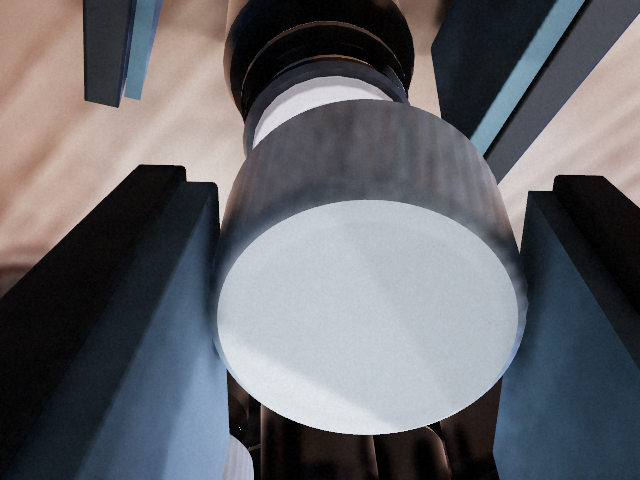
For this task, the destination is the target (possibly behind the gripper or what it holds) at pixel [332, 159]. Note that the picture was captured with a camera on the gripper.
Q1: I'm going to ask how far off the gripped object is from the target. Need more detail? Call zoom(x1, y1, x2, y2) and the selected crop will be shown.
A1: zoom(150, 60, 530, 440)
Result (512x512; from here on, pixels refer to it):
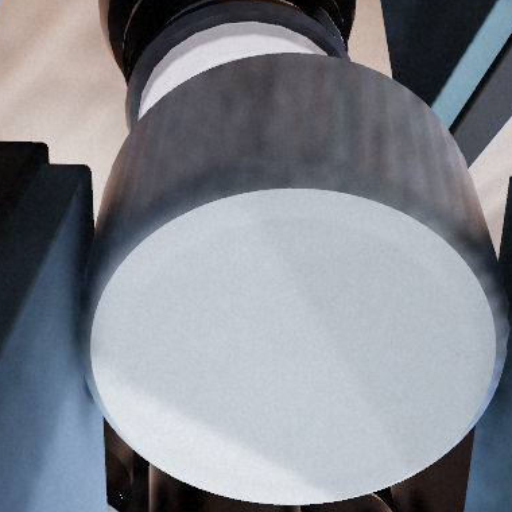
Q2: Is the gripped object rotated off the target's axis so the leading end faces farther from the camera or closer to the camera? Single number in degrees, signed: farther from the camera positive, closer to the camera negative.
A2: 6
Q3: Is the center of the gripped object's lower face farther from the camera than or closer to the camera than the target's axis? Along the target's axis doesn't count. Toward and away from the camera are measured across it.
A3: farther
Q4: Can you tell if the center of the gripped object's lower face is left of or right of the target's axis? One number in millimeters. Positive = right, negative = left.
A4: 2
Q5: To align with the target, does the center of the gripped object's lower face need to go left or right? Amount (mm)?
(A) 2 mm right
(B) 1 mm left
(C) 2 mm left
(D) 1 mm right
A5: C
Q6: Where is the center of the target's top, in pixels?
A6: (246, 133)
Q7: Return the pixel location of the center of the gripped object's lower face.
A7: (287, 224)
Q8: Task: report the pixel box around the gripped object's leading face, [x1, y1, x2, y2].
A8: [103, 50, 473, 367]
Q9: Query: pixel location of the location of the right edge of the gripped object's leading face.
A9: (474, 202)
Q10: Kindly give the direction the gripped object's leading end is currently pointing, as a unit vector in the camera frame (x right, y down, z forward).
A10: [0.03, -0.54, 0.84]
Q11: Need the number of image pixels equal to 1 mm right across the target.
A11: 12.7
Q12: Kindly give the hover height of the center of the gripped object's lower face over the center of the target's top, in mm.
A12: 9 mm
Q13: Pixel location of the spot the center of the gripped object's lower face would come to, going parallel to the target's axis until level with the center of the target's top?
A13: (275, 161)
